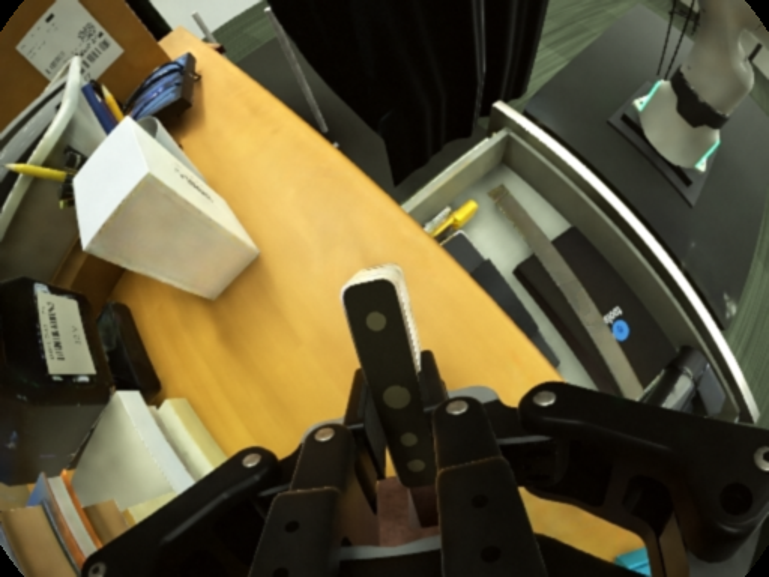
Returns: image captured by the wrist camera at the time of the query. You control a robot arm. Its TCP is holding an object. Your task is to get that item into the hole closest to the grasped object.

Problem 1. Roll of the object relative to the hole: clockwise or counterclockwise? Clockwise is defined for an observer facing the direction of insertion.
Clockwise

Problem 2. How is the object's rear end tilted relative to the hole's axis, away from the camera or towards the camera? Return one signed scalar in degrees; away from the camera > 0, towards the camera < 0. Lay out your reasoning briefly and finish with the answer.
Leading end at (422, 466)
50 mm back along its center line: (394, 360)
If it were straight, that would be at (395, 360)
The difference has a component of 0.2 px away from the camera
At about 1.21 px/mm, that's 0.2 / 1.21 = 0.2 mm
Its rear end leans asin(0.2 / 50) = 0° that way
So: 0

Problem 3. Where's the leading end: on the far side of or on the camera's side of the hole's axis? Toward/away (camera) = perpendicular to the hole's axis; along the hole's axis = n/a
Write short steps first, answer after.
Leading end at (422, 466), hole at (430, 502)
Gap along the axis ≈ 14.4 mm
Pushed straight in, it lands at (428, 488)
Its miss has a component of 14.2 px away from the camera
Scale that way ≈ 1.68 px/mm
Offset = 14.2 / 1.68 = 8.5 mm
So: Far side

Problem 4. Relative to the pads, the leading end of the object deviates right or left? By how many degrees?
1° left

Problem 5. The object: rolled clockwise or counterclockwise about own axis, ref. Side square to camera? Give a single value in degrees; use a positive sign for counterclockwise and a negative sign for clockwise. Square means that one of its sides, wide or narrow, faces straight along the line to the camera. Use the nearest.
-10

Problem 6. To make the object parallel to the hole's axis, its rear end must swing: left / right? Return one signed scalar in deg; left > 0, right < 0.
-1

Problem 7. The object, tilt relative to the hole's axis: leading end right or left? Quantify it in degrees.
1° right

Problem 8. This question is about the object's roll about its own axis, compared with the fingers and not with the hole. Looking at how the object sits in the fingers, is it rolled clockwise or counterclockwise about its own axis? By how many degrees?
5° clockwise

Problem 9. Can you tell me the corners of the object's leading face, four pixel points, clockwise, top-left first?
(406, 449), (439, 444), (442, 485), (403, 490)

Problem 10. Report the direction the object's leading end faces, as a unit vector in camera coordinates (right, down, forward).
[0.24, 0.95, 0.19]
